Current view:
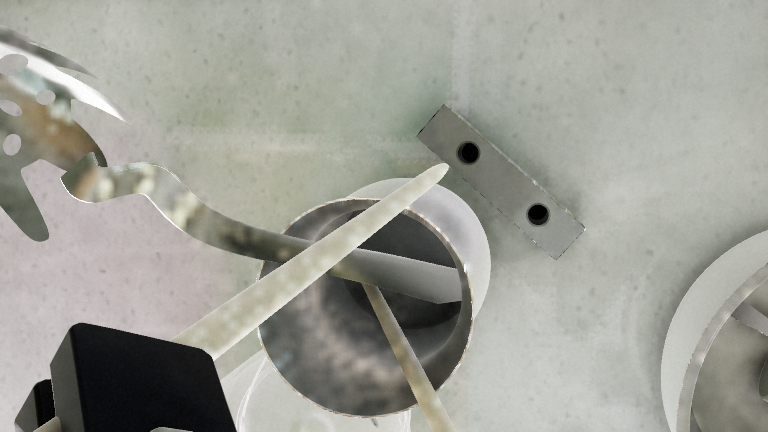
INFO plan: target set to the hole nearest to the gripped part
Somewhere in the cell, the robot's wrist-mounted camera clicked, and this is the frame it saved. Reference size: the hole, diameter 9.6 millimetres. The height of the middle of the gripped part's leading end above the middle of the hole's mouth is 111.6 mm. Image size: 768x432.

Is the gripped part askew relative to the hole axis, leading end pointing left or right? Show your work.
Leading end at [445, 166]
50 mm back along its center line: [409, 192]
If it were straight, that would be at [431, 171]
The difference has a component of 22.6 px left
At about 3.36 px/mm, that's 22.6 / 3.36 = 6.7 mm
Its rear end leans asin(6.7 / 50) = 8° that way, so its leading end points right
Final answer: right
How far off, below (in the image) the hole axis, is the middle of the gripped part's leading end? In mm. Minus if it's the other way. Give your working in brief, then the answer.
Leading end at [445, 166], hole at [468, 153]
Gap along the axis ≈ 111.6 mm
Pushed straight in, it lands at [464, 159]
Its miss has a component of 6.8 px down in the image
Scale that way ≈ 2.14 px/mm
Offset = 6.8 / 2.14 = 3.2 mm
Final answer: 3.2
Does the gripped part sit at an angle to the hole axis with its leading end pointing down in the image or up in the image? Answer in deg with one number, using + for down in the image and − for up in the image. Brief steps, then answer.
Leading end at [445, 166]
50 mm back along its center line: [409, 192]
If it were straight, that would be at [431, 171]
The difference has a component of 21.8 px down in the image
At about 3.37 px/mm, that's 21.8 / 3.37 = 6.5 mm
Its rear end leans asin(6.5 / 50) = 7° that way, so its leading end points up in the image
Final answer: -7
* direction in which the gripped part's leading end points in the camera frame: [0.28, -0.21, 0.94]
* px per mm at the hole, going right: 2.1
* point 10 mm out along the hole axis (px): [466, 153]
